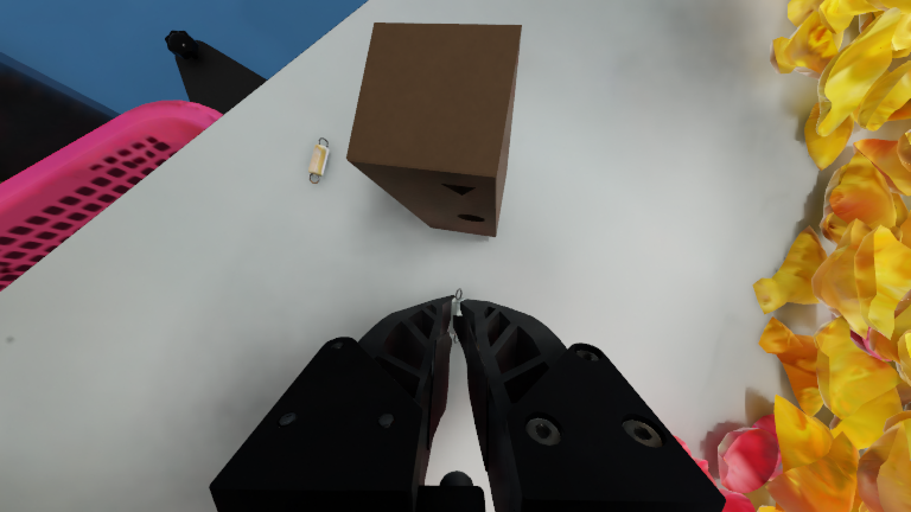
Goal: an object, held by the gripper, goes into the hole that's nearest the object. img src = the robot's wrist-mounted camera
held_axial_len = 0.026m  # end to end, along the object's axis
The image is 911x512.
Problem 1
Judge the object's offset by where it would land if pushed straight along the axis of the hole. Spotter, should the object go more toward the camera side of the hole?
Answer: Yes

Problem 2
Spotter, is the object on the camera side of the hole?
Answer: No

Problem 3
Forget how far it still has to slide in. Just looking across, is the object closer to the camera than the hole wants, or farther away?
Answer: farther away

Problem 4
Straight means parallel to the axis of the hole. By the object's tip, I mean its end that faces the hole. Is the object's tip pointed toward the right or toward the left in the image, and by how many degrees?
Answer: Toward the left, 7°

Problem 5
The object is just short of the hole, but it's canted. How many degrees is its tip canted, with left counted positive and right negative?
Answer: +7°

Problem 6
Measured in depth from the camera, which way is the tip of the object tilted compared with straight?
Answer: Toward the camera

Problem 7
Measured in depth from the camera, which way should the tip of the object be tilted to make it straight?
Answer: Away from the camera
